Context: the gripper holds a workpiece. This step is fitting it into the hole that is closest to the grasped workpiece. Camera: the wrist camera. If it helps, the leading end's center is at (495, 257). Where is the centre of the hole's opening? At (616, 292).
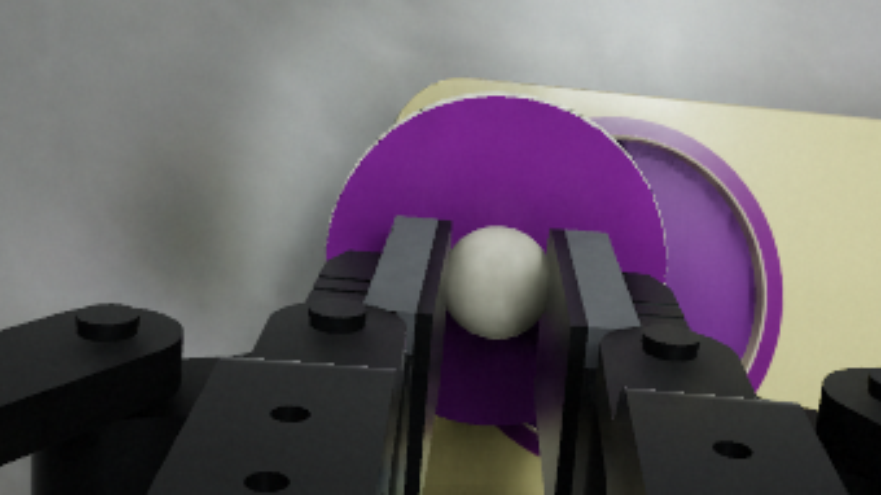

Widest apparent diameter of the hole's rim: 316 px
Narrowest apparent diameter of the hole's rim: 298 px
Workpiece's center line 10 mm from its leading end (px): (496, 280)
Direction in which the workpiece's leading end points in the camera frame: [0.00, -0.16, 0.99]
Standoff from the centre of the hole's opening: 1.30 cm
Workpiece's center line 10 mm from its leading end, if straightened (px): (511, 257)
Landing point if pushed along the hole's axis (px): (478, 257)
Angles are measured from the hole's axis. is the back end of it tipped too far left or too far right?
left
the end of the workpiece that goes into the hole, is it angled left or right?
right
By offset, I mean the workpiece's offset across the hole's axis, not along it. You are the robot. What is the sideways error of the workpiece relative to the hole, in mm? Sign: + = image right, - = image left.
-19.5 mm
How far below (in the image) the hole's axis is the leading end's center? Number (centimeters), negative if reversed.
-0.48
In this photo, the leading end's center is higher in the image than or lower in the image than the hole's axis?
Higher
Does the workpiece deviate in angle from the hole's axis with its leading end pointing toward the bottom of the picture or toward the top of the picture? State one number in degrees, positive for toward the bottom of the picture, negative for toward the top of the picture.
-16
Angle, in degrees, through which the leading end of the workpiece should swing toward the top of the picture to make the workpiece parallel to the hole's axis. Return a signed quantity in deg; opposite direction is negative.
-16
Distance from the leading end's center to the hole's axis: 2.01 cm
